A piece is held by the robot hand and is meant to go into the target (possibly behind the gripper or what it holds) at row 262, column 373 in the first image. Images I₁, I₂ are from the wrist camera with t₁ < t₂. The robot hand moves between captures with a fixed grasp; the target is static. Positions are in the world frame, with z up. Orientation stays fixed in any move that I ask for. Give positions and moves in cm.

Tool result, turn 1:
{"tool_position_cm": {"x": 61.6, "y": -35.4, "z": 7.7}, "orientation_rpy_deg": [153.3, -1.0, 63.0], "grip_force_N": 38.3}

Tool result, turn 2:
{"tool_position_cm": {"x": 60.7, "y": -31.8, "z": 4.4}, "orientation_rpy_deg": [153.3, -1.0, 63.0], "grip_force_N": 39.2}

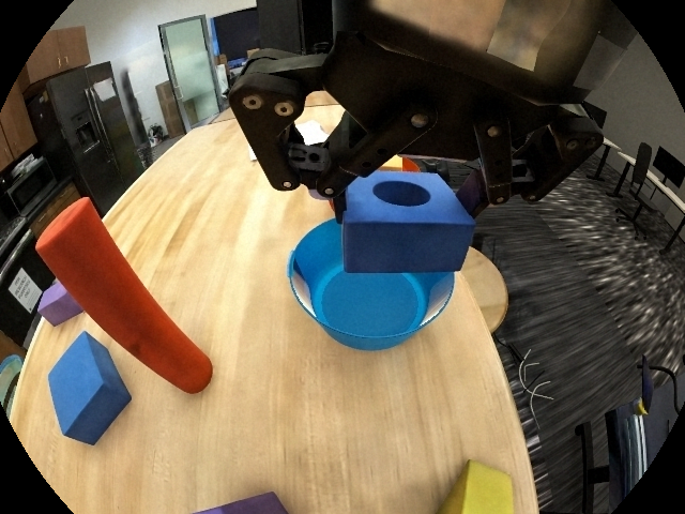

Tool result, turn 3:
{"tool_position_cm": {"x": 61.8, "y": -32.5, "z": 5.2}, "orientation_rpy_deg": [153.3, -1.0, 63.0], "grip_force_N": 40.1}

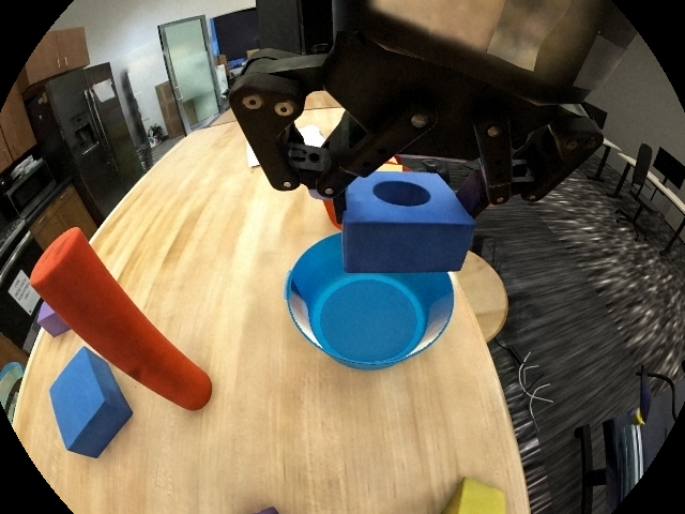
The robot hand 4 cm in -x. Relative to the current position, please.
{"x": -4.0, "y": 0.0, "z": 0.0}
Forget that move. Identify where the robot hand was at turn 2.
{"x": 60.7, "y": -31.8, "z": 4.4}
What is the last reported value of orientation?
[153.3, -1.0, 63.0]
